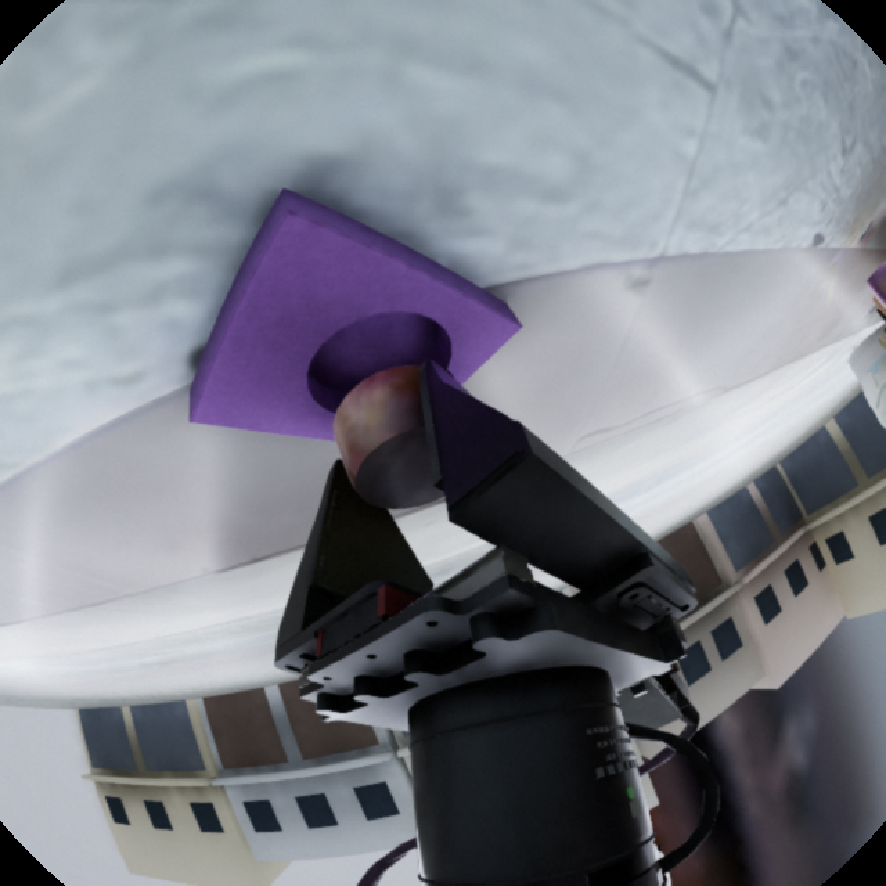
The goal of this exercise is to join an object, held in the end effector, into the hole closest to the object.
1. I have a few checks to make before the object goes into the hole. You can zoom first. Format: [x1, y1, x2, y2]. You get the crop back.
[250, 220, 530, 500]
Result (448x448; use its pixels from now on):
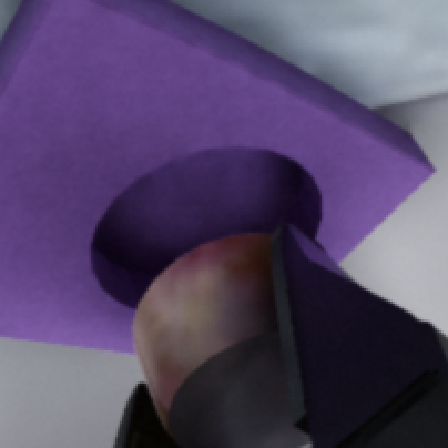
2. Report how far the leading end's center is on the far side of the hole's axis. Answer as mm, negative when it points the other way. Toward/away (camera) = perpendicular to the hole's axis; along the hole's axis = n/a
20
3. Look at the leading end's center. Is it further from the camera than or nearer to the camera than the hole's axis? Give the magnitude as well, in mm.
Further, 20 mm
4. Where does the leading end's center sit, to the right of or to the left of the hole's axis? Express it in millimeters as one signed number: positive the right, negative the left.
0
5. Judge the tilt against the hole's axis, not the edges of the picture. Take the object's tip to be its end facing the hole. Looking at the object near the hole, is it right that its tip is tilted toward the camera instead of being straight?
No
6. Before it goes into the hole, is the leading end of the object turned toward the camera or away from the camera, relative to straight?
away
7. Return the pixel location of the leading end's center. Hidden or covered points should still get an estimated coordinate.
[237, 314]
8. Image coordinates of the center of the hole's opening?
[209, 240]
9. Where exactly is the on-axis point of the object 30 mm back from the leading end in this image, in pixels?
[270, 403]
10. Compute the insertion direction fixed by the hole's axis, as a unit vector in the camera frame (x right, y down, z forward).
[-0.35, -0.82, 0.46]
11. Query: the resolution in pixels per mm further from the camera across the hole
2.7
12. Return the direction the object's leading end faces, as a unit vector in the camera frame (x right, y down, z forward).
[-0.32, -0.72, 0.61]
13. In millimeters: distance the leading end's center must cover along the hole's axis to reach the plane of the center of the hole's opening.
10 mm
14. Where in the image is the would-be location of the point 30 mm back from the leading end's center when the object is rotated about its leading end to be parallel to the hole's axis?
[274, 413]
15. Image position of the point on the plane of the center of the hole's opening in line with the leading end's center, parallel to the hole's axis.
[227, 285]
